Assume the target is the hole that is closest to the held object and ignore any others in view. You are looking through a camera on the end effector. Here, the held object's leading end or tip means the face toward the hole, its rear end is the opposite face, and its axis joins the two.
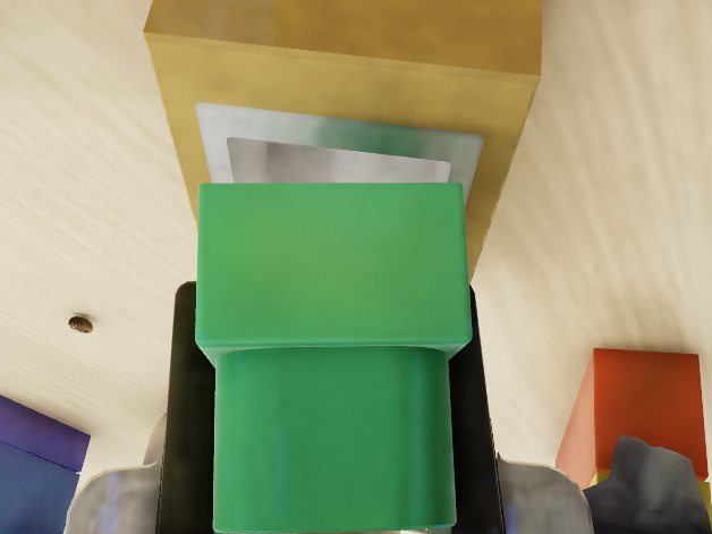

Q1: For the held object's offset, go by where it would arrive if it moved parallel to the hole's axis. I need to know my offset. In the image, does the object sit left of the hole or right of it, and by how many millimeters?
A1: Left of it, 1.6 mm

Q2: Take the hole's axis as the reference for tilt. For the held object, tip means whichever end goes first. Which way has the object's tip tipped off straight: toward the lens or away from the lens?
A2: Toward the lens, by 12.8°.

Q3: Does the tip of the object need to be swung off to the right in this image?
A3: Yes.

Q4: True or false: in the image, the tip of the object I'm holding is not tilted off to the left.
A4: False

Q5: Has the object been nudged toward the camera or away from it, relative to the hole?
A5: Toward it
